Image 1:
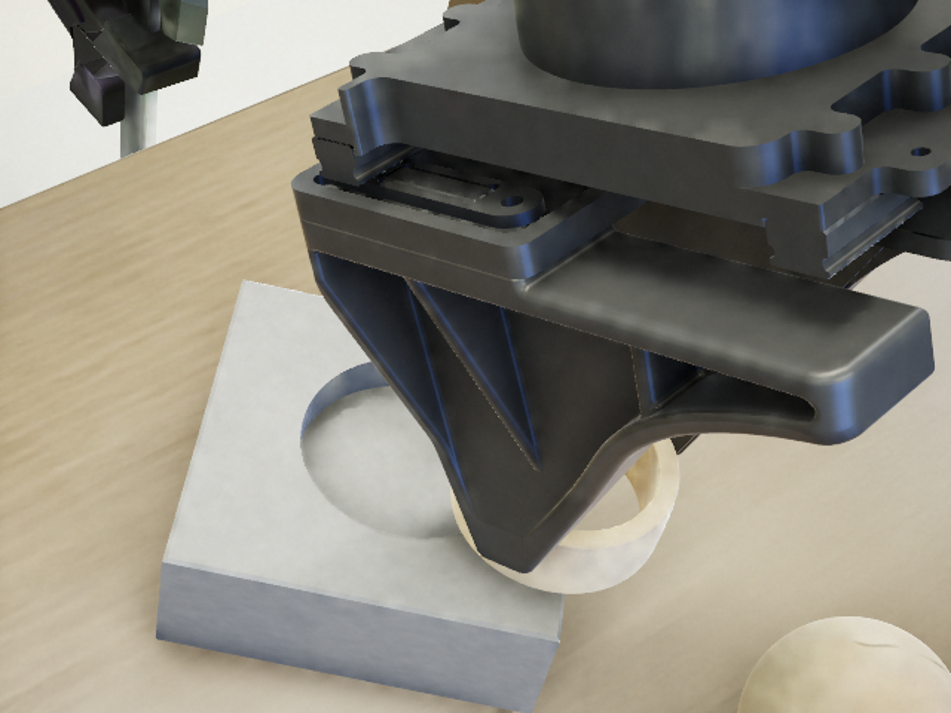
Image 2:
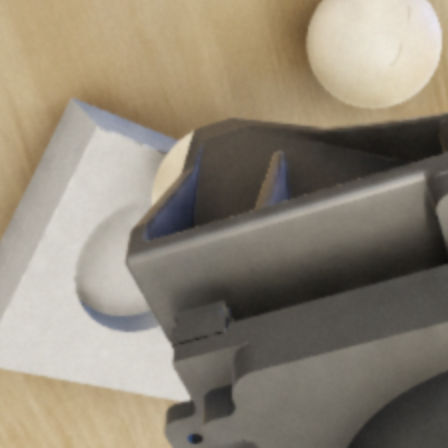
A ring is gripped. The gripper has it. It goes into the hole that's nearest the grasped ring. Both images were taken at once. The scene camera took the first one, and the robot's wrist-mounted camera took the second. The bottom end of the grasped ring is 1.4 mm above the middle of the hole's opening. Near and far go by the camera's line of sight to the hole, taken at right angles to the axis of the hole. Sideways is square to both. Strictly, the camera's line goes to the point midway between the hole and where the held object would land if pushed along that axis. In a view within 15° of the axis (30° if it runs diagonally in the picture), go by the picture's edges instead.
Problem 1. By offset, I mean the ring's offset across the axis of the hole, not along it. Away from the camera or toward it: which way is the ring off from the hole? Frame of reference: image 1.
toward

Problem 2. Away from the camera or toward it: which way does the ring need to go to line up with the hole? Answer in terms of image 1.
away

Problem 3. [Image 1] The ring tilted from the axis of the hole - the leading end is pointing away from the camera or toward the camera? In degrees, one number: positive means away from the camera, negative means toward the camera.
-1

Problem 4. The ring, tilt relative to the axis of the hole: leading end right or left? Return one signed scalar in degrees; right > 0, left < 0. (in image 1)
0

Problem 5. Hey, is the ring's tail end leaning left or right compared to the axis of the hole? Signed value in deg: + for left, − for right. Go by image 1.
0
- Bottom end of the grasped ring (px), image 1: (555, 504)
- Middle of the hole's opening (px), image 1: (412, 445)
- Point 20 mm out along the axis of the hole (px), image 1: (428, 379)
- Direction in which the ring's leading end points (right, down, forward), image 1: [-0.18, 0.65, 0.74]
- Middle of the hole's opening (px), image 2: (148, 265)
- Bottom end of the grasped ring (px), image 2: (217, 188)
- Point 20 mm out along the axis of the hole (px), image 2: (175, 301)
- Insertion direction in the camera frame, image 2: [-0.44, -0.28, 0.85]
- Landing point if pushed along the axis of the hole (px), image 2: (215, 186)
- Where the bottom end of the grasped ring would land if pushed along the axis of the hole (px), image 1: (554, 508)
